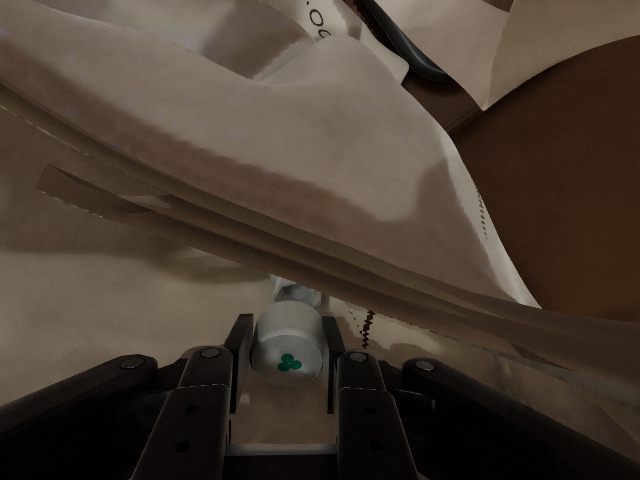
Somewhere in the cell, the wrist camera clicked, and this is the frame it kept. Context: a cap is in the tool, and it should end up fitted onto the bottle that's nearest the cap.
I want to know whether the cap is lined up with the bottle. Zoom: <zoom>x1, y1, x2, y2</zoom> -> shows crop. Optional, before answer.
<zoom>230, 250, 350, 370</zoom>
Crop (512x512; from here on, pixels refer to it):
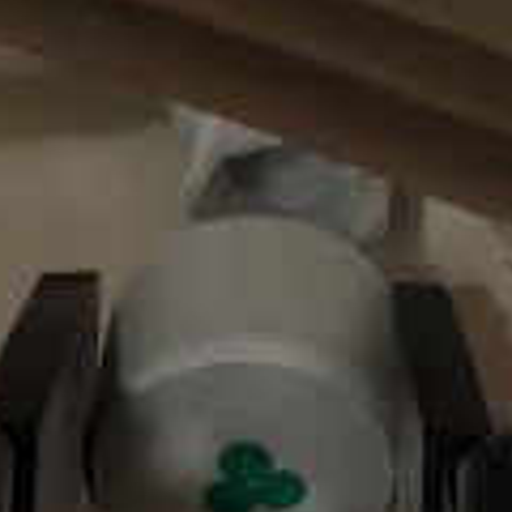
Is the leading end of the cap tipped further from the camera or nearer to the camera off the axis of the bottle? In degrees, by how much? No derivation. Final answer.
2° further
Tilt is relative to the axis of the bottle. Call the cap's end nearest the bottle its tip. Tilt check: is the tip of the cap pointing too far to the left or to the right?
left
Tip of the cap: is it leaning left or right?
Left.
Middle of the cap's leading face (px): (256, 333)
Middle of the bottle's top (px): (282, 218)
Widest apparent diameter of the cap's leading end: 288 px
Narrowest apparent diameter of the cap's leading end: 224 px
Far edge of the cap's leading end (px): (237, 439)
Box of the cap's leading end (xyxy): [111, 215, 399, 439]
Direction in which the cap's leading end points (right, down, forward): [-0.03, -0.42, 0.90]
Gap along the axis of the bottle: 19.3 mm
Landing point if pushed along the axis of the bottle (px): (277, 216)
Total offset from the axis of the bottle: 0.6 mm
